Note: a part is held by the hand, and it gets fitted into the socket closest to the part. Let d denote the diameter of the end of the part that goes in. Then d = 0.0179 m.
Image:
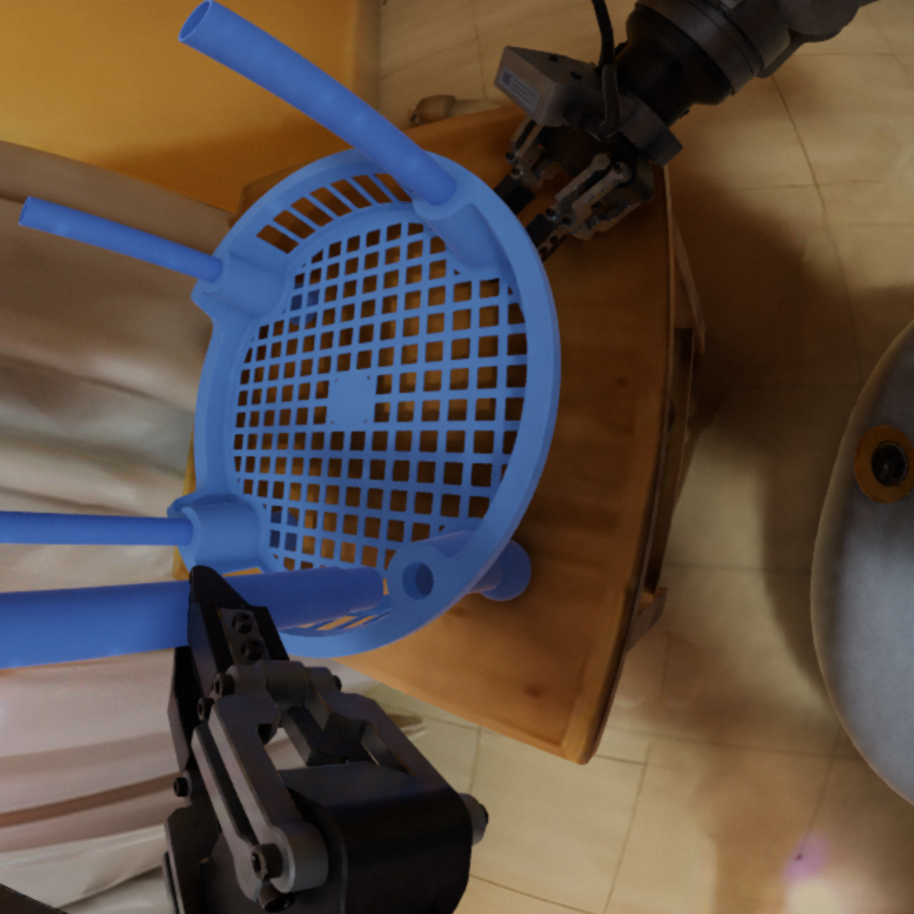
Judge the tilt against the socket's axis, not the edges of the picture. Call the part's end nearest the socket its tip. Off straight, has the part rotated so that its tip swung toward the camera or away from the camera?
Toward the camera
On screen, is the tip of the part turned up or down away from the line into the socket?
up
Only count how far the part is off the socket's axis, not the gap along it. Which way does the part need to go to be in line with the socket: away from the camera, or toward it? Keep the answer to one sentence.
It needs to go away from the camera.
